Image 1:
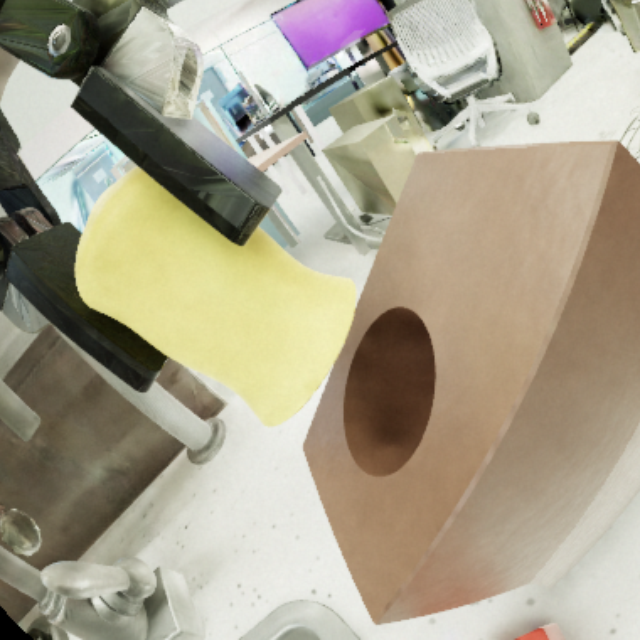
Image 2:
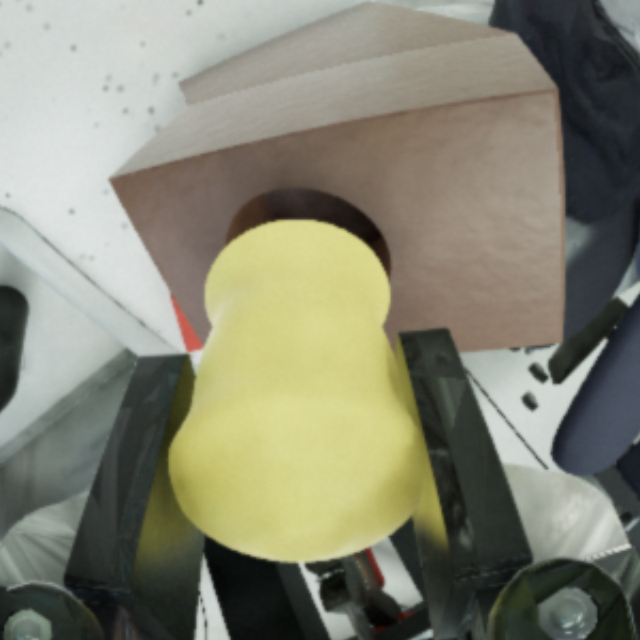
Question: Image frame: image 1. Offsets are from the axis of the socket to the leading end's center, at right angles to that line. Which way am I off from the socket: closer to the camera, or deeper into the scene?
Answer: Deeper into the scene.

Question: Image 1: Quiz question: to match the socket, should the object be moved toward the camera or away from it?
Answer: Toward it

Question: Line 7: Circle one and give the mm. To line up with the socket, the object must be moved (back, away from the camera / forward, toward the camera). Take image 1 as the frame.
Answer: Forward, toward the camera, 2.0 mm

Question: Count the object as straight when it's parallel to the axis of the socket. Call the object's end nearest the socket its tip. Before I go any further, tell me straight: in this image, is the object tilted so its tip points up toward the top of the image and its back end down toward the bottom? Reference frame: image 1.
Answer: No

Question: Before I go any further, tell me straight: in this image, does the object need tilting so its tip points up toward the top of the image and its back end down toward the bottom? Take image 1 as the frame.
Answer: Yes

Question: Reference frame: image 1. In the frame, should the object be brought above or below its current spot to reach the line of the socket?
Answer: Below

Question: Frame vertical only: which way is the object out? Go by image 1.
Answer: Toward the top
